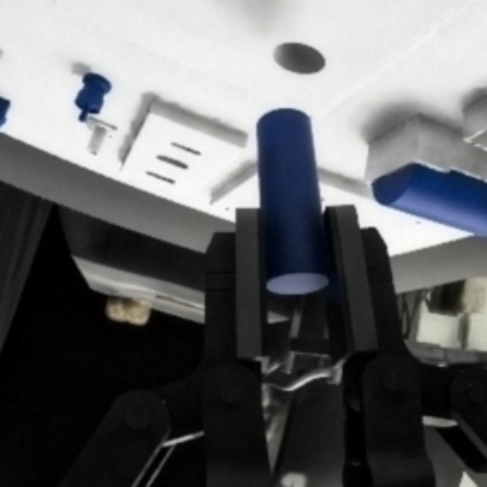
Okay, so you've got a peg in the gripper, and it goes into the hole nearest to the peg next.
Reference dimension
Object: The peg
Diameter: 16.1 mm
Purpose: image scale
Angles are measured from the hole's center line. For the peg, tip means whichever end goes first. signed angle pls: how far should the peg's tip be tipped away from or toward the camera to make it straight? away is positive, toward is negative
-12.9°
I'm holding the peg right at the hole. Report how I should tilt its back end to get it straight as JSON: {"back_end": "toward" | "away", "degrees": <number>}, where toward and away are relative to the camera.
{"back_end": "away", "degrees": 12.9}
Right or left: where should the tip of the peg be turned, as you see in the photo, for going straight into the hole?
right
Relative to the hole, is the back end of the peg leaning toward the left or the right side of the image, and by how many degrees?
Toward the right side, 14.0 degrees
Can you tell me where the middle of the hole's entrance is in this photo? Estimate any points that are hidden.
(298, 59)
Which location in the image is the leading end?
(283, 124)
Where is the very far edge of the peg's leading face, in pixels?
(281, 140)
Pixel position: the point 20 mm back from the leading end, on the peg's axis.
(288, 183)
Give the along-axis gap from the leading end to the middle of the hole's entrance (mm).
23 mm
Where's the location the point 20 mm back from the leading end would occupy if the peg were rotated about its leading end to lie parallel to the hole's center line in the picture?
(269, 187)
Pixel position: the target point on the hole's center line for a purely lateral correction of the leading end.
(283, 124)
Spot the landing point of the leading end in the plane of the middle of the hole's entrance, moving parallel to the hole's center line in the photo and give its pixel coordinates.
(298, 59)
